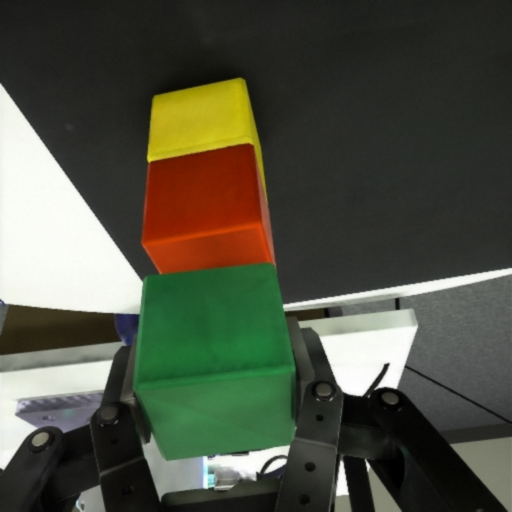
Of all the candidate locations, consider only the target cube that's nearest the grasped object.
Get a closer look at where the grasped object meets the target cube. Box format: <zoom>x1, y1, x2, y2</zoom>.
<zoom>50, 212, 350, 512</zoom>
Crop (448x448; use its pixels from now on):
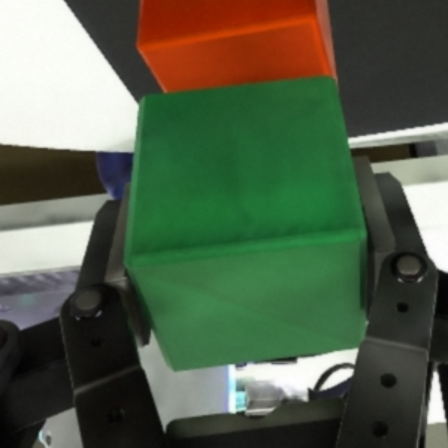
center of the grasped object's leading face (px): (248, 145)
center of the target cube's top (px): (246, 84)
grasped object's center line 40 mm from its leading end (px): (255, 273)
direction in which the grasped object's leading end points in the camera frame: [-0.10, -0.66, 0.74]
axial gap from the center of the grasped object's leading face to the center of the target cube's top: 20 mm
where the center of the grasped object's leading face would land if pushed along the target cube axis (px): (246, 85)
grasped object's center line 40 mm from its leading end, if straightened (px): (252, 289)
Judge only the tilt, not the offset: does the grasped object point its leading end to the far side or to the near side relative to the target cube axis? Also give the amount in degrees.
far side, 12 degrees
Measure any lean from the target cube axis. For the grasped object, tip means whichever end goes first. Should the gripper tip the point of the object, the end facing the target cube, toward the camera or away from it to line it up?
Toward the camera
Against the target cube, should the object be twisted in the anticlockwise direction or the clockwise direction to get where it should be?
anticlockwise
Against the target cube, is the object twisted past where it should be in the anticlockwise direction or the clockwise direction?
clockwise
